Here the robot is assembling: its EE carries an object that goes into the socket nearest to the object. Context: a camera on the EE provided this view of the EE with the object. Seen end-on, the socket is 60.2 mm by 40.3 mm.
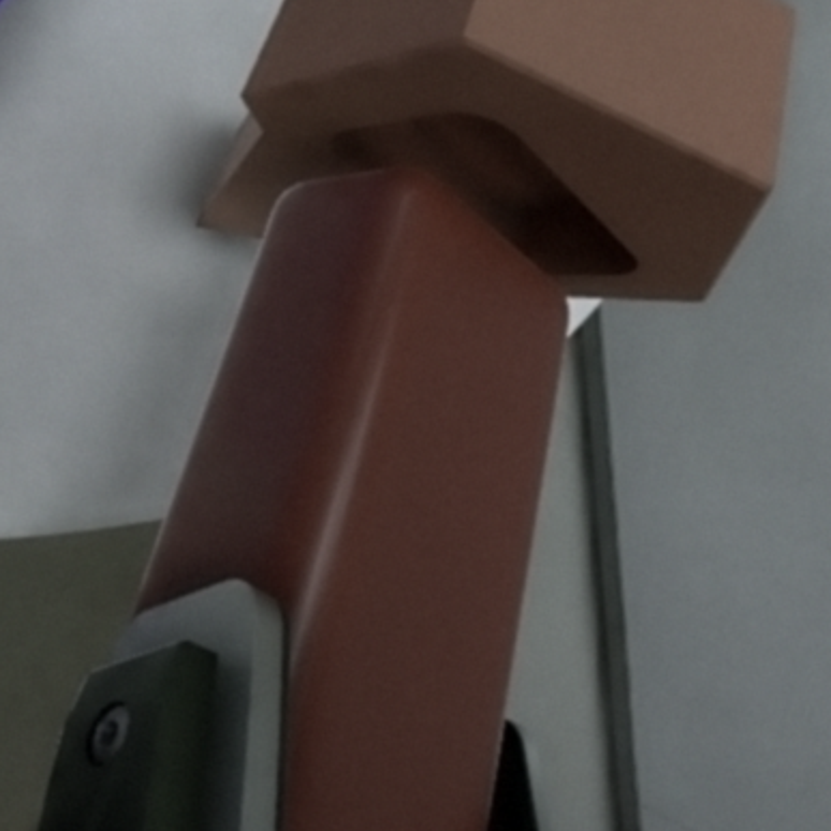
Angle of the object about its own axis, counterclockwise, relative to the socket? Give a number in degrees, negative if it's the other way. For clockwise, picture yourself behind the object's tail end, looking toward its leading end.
-2
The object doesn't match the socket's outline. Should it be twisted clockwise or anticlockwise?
anticlockwise
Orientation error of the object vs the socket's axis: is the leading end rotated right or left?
Left
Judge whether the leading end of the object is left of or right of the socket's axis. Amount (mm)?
7.8 mm left
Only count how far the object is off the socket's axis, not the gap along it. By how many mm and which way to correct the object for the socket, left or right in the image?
7.8 mm right
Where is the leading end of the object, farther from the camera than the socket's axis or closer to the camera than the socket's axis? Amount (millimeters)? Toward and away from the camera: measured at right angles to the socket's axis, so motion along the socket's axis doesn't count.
3.7 mm closer
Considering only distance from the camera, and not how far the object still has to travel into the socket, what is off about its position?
It is too close to the camera
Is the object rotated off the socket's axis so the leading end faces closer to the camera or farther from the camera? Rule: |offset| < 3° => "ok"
ok
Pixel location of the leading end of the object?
(437, 232)
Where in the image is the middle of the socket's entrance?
(487, 208)
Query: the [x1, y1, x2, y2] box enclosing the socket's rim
[310, 104, 653, 276]
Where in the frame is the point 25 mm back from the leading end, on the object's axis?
(403, 363)
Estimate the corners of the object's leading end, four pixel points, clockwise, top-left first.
(294, 175), (421, 155), (566, 283), (448, 284)
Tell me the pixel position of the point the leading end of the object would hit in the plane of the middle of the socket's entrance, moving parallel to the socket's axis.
(450, 189)
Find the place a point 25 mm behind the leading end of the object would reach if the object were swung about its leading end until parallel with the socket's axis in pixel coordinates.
(396, 362)
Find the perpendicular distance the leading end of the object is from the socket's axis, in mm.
8.7
